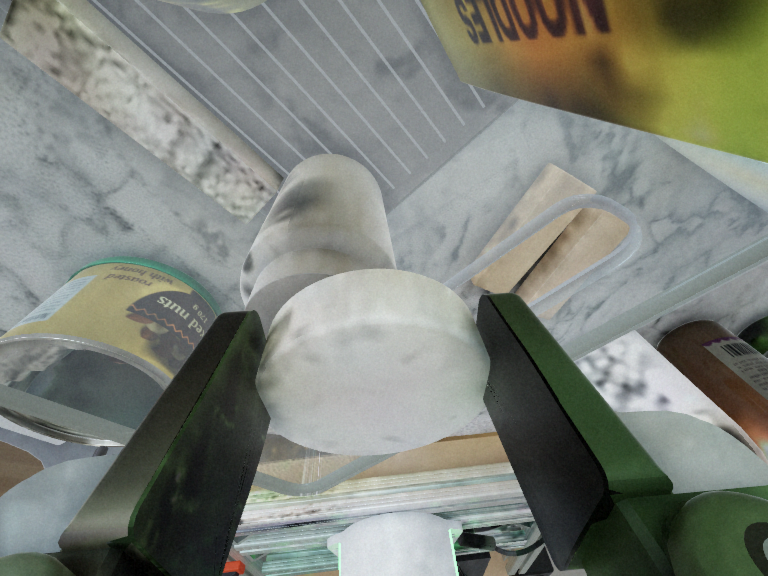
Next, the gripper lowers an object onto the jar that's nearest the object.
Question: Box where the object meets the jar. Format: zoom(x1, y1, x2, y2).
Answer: zoom(150, 30, 620, 500)
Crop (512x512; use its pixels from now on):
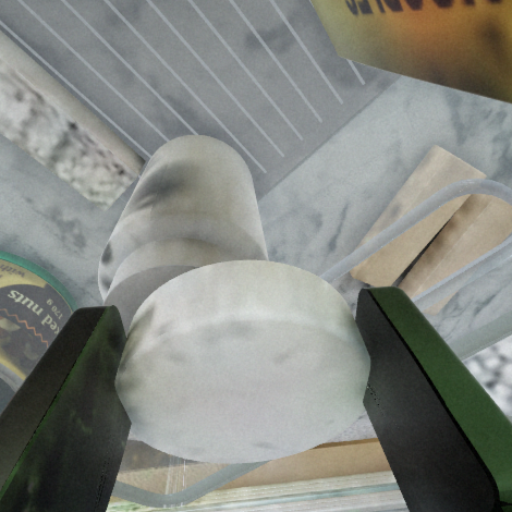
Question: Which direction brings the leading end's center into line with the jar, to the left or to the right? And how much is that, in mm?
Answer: left, 14 mm
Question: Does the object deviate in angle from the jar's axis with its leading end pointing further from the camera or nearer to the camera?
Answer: nearer
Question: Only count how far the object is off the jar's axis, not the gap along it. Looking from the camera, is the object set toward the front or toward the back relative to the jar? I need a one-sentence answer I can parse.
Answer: It is set toward the front.
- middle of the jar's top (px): (182, 329)
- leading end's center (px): (243, 348)
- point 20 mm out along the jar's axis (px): (174, 394)
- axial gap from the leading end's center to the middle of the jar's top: 16 mm
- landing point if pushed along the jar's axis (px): (240, 299)
